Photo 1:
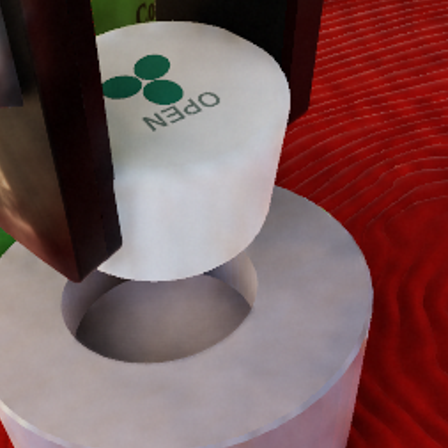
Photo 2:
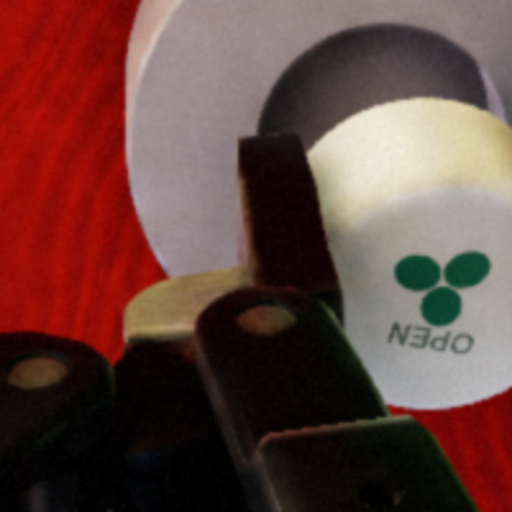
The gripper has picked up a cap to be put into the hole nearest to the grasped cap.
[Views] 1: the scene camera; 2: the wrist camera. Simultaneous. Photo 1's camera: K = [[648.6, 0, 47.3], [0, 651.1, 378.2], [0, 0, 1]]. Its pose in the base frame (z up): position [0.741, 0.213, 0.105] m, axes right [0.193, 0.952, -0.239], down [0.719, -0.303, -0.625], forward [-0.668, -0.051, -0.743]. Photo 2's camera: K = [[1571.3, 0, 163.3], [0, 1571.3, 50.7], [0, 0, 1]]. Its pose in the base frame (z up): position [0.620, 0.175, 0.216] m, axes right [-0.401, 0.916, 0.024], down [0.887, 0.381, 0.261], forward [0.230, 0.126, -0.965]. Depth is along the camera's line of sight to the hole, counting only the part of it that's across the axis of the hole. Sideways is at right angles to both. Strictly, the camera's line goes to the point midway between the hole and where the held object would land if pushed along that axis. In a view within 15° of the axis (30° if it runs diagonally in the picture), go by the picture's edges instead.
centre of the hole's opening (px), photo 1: (155, 288)
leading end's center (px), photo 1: (155, 201)
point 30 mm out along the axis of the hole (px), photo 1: (128, 114)
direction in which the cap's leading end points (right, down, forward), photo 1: [0.12, 0.52, 0.85]
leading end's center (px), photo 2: (412, 211)
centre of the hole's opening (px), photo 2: (381, 145)
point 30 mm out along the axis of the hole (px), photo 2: (426, 236)
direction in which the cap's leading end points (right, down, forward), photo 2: [-0.04, -0.44, 0.90]
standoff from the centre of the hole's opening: 0.017 m
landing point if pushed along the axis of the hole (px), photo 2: (387, 161)
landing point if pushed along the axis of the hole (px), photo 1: (167, 291)
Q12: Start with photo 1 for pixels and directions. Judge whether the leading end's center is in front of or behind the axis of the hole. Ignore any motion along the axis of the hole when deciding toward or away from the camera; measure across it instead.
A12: in front
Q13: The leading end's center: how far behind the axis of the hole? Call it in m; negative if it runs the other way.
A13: -0.001
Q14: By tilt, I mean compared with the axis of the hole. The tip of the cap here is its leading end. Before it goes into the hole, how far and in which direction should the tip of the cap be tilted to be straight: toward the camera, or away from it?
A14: 8° toward the camera
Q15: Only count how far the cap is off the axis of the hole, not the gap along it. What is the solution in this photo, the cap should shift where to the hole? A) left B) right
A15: A
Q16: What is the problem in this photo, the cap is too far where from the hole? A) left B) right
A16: B
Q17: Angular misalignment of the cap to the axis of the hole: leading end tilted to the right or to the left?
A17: left
